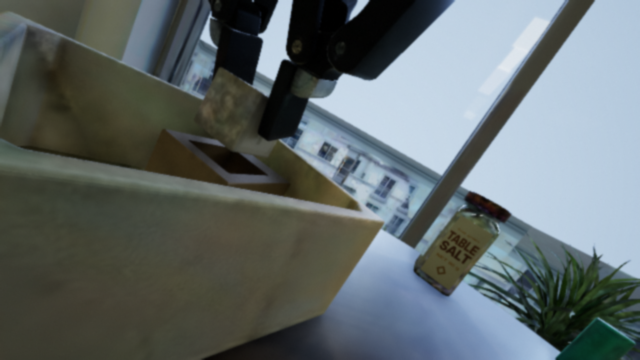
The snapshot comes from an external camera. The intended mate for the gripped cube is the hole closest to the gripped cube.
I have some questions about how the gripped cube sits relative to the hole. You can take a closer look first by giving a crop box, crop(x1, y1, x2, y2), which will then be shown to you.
crop(140, 60, 290, 210)
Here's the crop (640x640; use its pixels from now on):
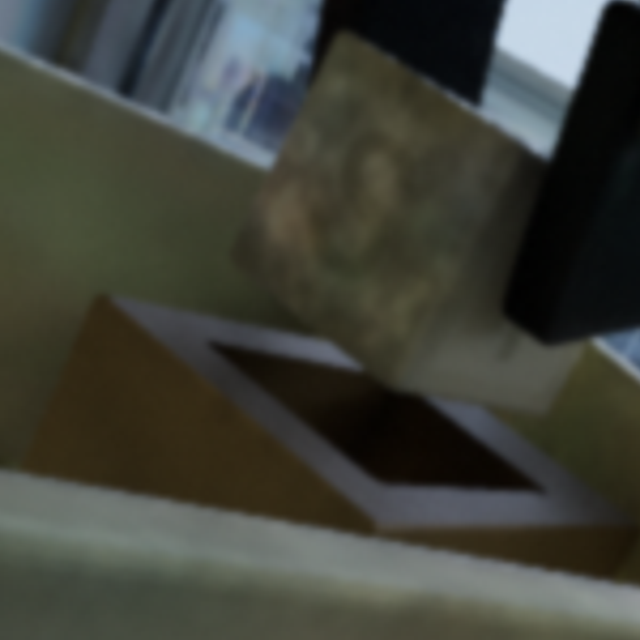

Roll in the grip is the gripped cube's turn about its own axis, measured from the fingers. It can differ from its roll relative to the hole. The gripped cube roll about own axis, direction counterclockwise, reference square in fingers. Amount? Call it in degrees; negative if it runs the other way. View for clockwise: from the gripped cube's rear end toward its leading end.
+0.2

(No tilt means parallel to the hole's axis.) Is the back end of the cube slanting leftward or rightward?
It slants rightward.

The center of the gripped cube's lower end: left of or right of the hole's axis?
Left

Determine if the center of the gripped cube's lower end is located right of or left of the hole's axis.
Left

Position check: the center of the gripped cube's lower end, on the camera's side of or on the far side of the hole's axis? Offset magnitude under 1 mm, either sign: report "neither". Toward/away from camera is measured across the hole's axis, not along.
Far side
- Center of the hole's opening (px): (388, 422)
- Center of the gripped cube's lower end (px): (394, 345)
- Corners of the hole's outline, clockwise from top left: (202, 340), (396, 376), (550, 493), (378, 484)
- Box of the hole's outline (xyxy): [202, 340, 550, 493]
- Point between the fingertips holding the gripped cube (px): (474, 256)
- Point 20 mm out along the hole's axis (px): (459, 282)
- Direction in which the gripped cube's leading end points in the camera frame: [-0.53, 0.83, 0.19]
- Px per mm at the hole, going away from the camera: 2.3
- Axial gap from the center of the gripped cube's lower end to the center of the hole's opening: 8.7 mm
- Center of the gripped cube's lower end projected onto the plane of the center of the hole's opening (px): (365, 405)
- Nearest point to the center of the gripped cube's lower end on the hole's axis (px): (418, 362)
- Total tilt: 1.6°
